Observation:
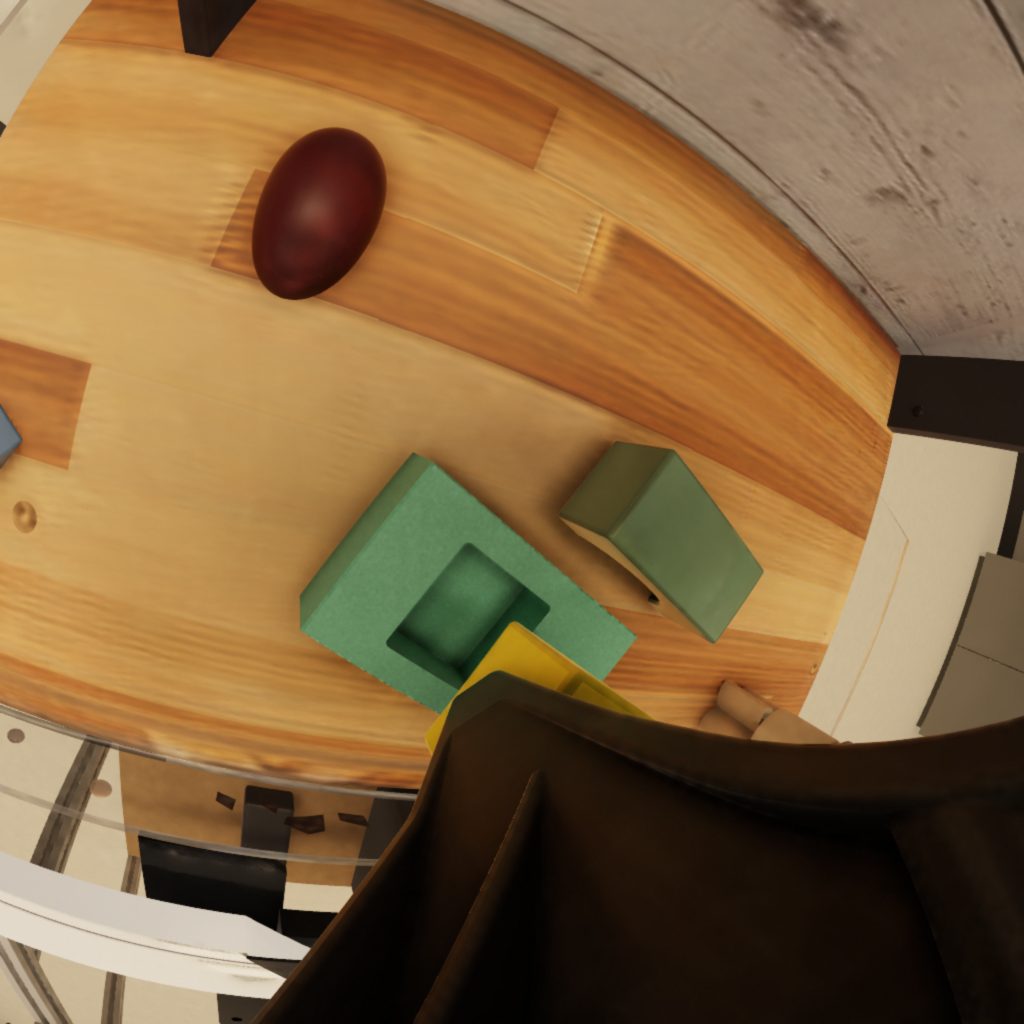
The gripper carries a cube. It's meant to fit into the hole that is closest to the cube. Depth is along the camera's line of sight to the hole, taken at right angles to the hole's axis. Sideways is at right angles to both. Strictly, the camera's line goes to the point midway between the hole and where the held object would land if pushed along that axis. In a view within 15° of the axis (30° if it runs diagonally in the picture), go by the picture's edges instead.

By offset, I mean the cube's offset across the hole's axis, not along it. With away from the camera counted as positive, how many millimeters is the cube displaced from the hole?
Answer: 6 mm

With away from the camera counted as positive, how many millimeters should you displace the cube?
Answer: -6 mm

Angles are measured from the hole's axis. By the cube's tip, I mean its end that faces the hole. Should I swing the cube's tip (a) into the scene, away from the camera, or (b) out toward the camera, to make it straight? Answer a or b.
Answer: b

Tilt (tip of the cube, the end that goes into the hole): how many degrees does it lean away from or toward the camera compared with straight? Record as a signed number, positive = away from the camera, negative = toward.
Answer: 7°
